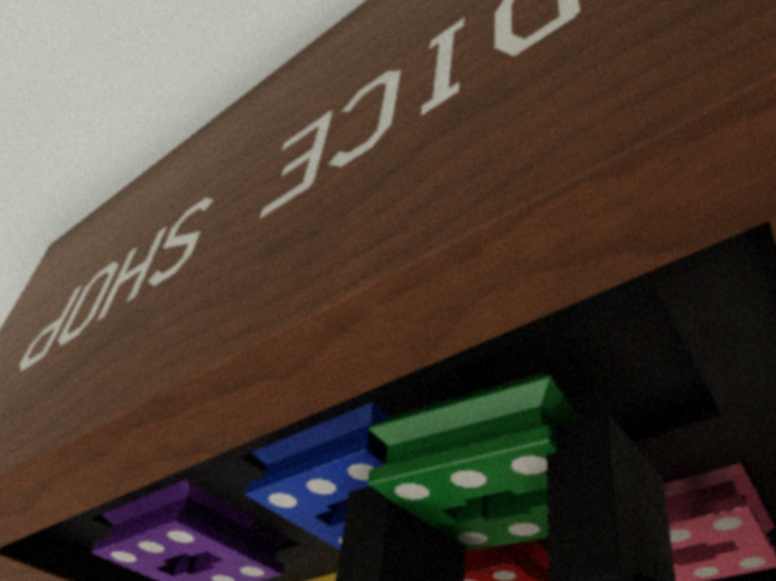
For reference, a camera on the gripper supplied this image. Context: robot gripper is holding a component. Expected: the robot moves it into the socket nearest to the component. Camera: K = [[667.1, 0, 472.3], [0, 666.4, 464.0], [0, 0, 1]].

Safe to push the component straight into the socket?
No. Swing the component's rear end 4.2° to the near side, pivoting on its leading end. Turn it 4.3° counterclockwise, as seen from its rear end. Shift the component 1.3 cm right and 0.3 cm to the near side. Then push it straight in.
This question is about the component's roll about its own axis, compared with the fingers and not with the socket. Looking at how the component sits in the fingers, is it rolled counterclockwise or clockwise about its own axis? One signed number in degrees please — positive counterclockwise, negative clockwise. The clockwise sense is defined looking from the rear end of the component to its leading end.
-5.3
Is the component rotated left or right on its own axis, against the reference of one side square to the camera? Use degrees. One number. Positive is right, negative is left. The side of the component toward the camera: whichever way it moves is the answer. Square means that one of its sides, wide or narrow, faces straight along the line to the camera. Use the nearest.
-26.7
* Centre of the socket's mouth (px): (592, 392)
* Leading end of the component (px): (499, 436)
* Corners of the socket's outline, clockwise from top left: (452, 368), (655, 284), (722, 414), (547, 468)
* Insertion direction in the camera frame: [0.03, -0.83, 0.56]
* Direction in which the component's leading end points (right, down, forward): [0.04, -0.87, 0.49]
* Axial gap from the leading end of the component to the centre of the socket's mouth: 0.5 cm
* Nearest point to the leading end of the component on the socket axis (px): (594, 419)
